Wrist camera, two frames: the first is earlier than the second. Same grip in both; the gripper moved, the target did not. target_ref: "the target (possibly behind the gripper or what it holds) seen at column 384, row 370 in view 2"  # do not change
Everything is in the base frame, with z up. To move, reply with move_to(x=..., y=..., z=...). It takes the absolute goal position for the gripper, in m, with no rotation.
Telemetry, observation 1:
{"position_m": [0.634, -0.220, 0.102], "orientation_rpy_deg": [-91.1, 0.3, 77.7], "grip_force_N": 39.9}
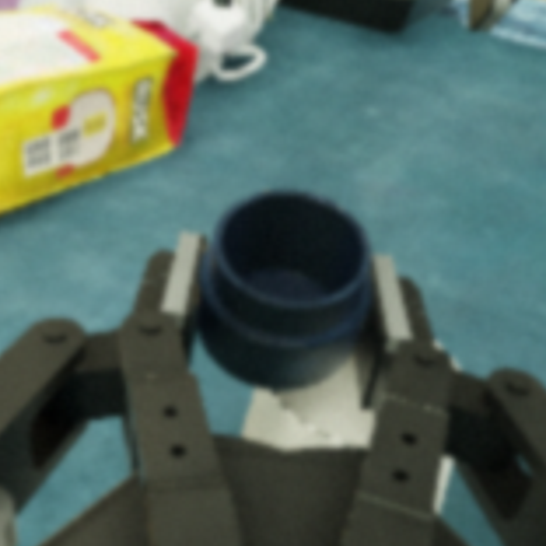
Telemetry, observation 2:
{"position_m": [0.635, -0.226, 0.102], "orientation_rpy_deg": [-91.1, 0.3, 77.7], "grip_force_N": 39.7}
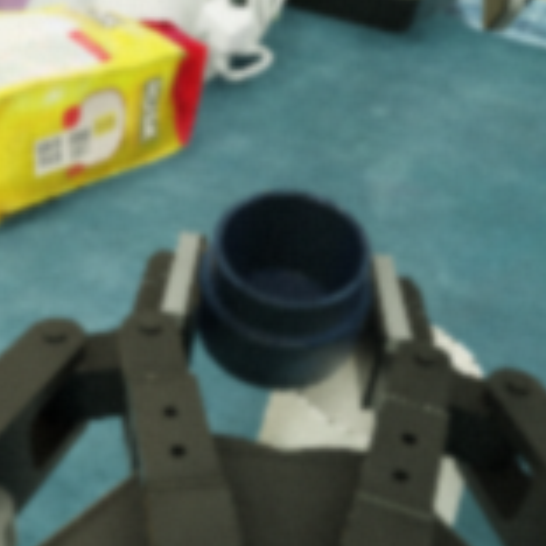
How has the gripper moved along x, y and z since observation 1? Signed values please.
[0.001, -0.006, 0.000]
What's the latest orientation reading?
[-91.1, 0.3, 77.7]
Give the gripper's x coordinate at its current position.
0.635
